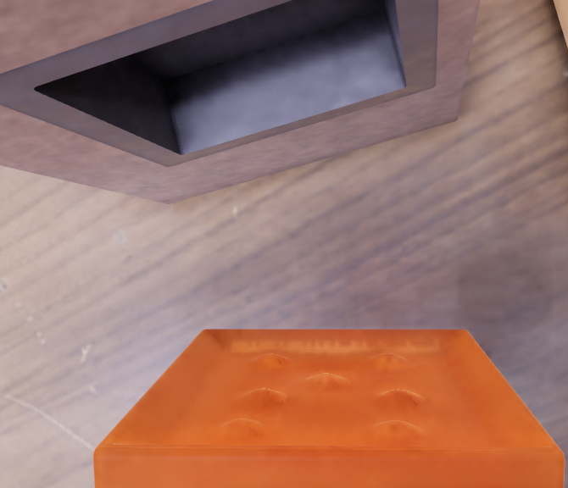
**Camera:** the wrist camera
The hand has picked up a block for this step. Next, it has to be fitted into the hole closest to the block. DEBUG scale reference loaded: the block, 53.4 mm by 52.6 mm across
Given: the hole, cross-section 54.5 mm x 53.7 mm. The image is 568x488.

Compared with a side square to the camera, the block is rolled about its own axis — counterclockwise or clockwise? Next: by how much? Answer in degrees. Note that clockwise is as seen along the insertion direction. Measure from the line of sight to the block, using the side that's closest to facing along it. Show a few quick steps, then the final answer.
Across its leading end, its midline runs from (160, 370) to (504, 372)
Square to the camera, that would run from (159, 372) to (503, 370)
So it's rolled about 1° counterclockwise
=> counterclockwise, 1 degree

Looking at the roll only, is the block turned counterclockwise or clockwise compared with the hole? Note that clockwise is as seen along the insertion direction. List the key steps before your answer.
Across its leading end, its midline runs from (160, 370) to (504, 372)
Matched to the hole, that would run from (168, 364) to (508, 379)
So it's rolled about 7° clockwise
=> clockwise

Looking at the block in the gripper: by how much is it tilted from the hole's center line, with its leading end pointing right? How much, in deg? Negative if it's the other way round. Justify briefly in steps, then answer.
Leading end at (330, 371)
10 mm back along its center line: (331, 433)
If it were straight, that would be at (346, 435)
The difference has a component of 14.6 px left
At about 6.43 px/mm, that's 14.6 / 6.43 = 2.3 mm
Its rear end leans asin(2.3 / 10) = 13° that way, so its leading end points right
=> 13

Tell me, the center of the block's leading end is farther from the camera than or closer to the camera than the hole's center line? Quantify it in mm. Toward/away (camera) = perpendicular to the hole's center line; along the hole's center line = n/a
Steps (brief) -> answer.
Leading end at (330, 371), hole at (256, 87)
Gap along the axis ≈ 51.7 mm
Pushed straight in, it lands at (253, 58)
Its miss has a component of 29.2 px closer to the camera
Scale that way ≈ 2.22 px/mm
Offset = 29.2 / 2.22 = 13.2 mm
=> closer, 13.2 mm

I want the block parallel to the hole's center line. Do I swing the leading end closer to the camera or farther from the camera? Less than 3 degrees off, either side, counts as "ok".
farther

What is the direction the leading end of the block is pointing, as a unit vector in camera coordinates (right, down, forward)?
[-0.01, -0.99, -0.12]

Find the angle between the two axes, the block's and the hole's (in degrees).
18 degrees
